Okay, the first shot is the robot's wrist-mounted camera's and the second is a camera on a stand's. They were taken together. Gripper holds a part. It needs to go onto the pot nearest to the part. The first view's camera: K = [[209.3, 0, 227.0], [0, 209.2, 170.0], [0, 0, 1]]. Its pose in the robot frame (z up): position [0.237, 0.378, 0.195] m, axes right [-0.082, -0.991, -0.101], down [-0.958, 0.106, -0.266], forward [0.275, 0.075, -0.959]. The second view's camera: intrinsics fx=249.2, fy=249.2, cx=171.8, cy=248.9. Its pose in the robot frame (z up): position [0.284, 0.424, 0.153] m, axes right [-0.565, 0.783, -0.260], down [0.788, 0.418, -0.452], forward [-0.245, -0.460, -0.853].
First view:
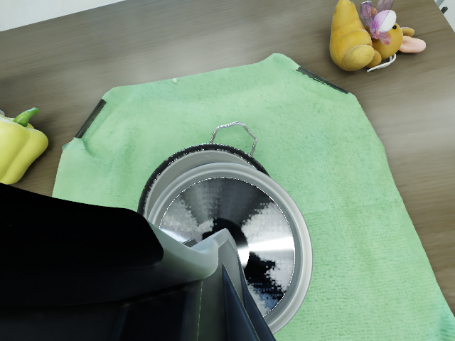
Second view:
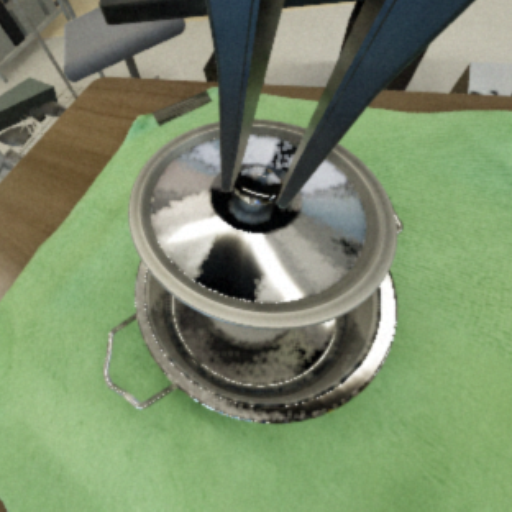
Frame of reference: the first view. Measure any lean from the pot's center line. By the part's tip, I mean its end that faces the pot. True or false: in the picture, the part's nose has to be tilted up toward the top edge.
False

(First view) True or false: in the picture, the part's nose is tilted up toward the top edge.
True

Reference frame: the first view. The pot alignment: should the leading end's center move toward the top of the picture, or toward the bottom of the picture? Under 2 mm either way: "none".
Up

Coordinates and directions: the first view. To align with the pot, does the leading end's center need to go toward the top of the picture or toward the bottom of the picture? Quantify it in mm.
Up, 22.2 mm

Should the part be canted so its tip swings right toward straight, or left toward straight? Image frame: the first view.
Left
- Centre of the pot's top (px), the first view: [206, 211]
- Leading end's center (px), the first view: [220, 247]
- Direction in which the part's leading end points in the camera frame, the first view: [0.24, 0.13, 0.96]
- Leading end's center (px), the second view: [252, 203]
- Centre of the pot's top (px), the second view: [247, 277]
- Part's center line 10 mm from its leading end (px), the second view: [257, 185]
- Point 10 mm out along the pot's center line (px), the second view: [247, 267]
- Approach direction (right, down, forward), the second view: [0.26, 0.45, 0.85]
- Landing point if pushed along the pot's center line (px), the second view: [251, 224]
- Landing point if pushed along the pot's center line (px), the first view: [223, 245]
